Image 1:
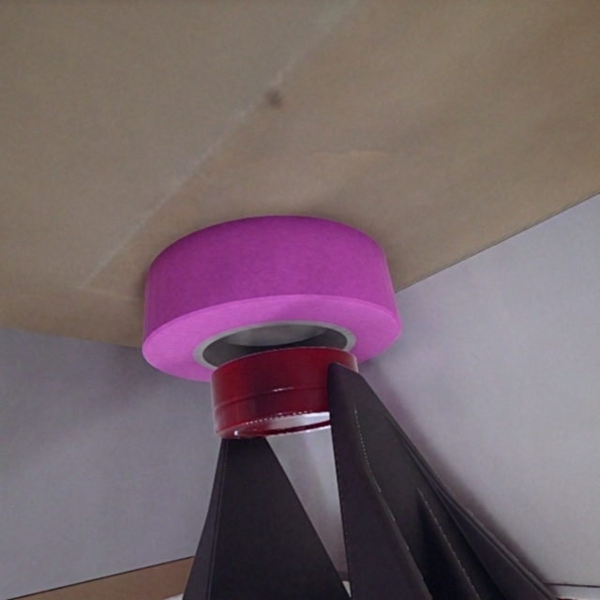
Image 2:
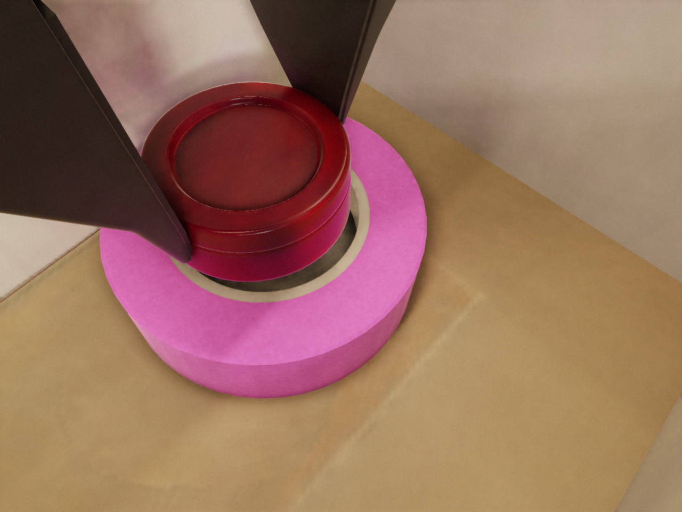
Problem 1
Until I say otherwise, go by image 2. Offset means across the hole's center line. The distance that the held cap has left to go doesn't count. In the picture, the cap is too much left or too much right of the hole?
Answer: Too much left

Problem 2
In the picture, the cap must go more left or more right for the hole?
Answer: More right

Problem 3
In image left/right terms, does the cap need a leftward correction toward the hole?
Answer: No

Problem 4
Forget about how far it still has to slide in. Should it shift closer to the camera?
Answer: No

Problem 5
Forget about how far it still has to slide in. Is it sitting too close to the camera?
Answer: Yes
